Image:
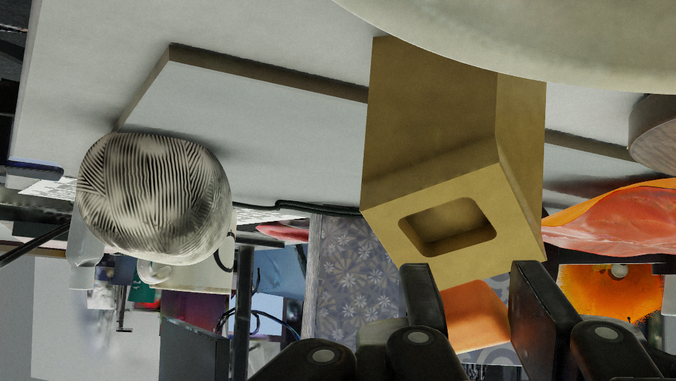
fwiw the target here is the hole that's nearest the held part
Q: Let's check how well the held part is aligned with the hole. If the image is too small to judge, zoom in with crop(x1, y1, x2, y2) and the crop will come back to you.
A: crop(380, 180, 580, 380)
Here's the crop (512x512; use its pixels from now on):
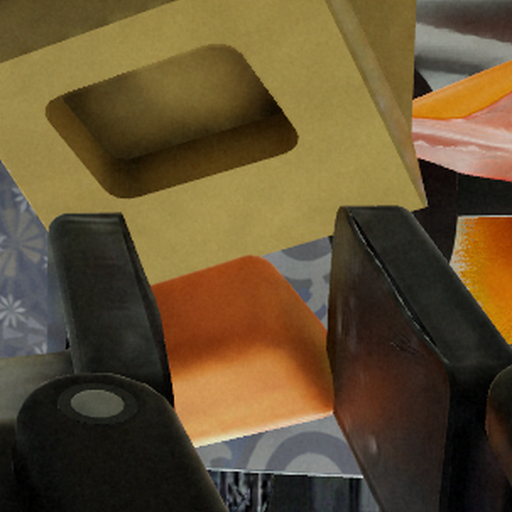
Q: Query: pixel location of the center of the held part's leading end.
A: (205, 311)
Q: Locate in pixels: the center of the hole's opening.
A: (171, 125)
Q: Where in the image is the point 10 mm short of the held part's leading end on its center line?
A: (213, 388)
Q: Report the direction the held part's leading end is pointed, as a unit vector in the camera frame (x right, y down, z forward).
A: [0.06, -0.67, 0.74]
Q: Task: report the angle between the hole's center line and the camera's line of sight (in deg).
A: 42
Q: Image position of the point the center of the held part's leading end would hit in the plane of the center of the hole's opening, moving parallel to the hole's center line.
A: (189, 124)
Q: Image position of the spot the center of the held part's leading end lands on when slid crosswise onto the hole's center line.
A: (184, 312)
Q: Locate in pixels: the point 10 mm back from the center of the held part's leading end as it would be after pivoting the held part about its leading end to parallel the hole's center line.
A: (211, 385)
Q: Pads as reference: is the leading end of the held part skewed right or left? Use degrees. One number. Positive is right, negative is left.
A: 4
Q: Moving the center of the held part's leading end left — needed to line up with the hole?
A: Yes
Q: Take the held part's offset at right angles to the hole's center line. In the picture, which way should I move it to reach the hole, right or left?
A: left
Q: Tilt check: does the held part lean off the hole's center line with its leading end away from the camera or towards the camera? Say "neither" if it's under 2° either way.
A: Towards
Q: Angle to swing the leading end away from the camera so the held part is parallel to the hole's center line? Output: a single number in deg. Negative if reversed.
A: 3
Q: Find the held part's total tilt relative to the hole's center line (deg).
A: 3
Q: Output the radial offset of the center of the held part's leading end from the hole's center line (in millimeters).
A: 2
